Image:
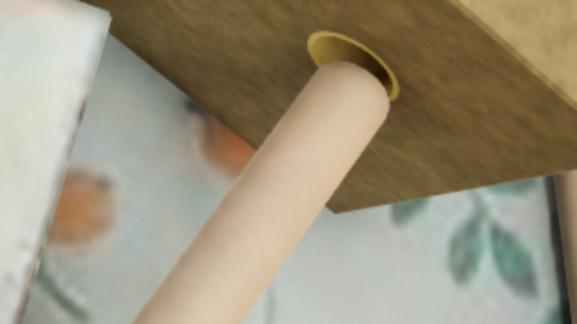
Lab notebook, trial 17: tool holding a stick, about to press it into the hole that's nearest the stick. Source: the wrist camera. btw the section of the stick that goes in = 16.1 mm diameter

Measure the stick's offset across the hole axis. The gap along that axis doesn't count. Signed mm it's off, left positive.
-2.9 mm
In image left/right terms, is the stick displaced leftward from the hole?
No
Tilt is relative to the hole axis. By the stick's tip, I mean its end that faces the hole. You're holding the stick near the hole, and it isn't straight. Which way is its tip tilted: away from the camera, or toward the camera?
away
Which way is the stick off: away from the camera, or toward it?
toward
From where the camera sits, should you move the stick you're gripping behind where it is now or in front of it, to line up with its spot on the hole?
Behind
